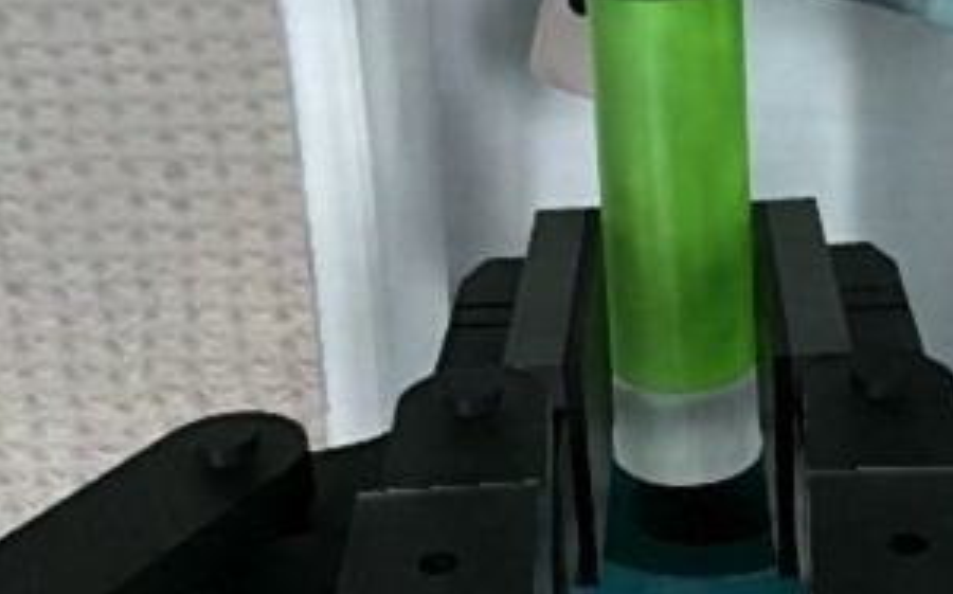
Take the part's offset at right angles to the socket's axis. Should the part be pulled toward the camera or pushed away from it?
pulled

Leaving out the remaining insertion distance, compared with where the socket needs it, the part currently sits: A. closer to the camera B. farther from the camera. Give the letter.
B

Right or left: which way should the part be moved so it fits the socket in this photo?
right
